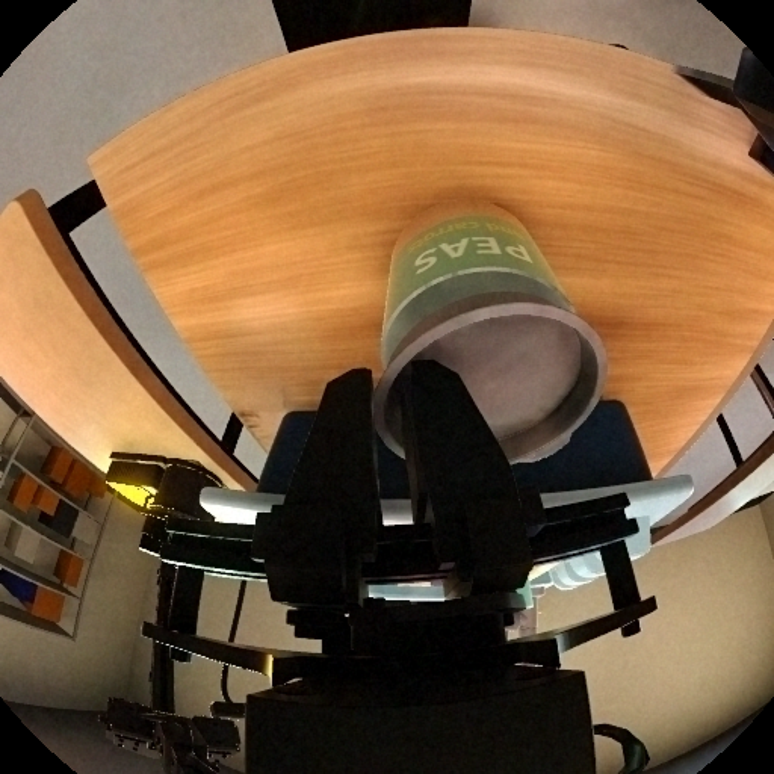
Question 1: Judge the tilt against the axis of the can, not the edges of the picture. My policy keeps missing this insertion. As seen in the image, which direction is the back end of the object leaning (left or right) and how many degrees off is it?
Right, 7.0 degrees
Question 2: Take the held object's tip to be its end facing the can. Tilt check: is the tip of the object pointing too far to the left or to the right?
left
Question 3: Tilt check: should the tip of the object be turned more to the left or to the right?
right
